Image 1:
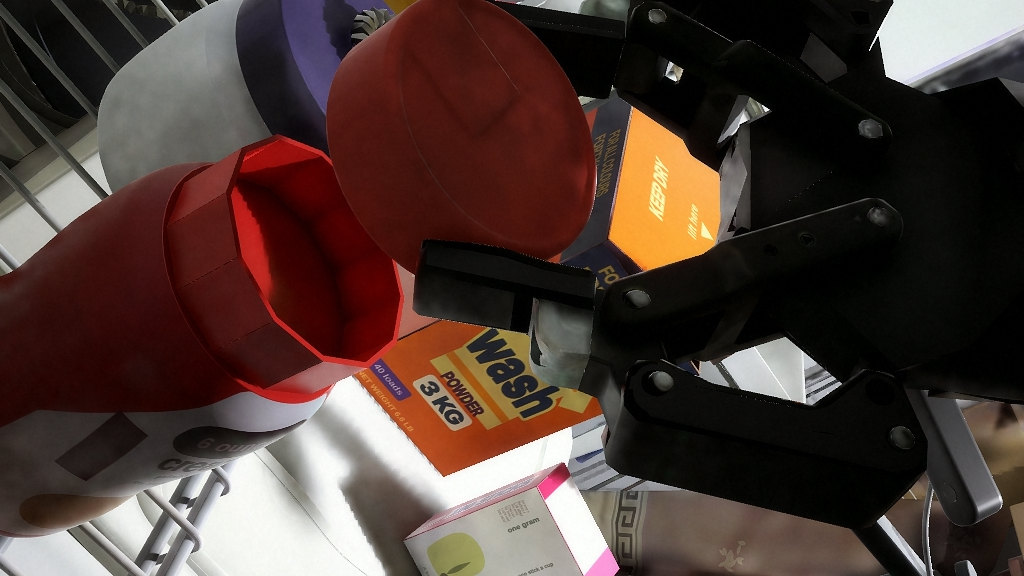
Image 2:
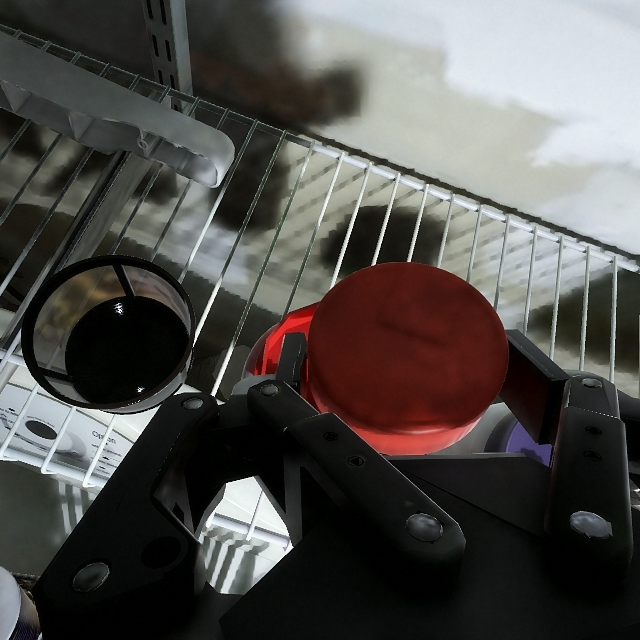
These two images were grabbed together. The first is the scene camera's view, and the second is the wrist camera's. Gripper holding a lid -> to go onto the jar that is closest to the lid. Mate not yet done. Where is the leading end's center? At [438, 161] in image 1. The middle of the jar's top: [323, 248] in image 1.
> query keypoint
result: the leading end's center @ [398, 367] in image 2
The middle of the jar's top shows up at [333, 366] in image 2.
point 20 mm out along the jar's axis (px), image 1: [391, 212]
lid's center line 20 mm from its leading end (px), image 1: [495, 126]
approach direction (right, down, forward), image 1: [-0.82, 0.38, 0.43]
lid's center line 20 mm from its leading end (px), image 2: [405, 340]
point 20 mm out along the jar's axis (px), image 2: [344, 352]
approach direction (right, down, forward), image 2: [-0.18, 0.34, 0.92]
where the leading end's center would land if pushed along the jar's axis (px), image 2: [376, 384]
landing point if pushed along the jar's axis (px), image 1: [350, 209]

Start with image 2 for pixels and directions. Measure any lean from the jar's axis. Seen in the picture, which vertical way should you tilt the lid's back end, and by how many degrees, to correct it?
Down, 11°

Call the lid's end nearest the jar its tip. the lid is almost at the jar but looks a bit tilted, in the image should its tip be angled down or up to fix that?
its tip should be angled up.

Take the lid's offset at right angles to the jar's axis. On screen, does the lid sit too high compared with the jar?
No

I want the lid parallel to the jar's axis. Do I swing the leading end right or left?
left

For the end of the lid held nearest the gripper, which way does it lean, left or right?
left

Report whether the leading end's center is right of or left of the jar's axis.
right

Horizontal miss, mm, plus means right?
17.9 mm
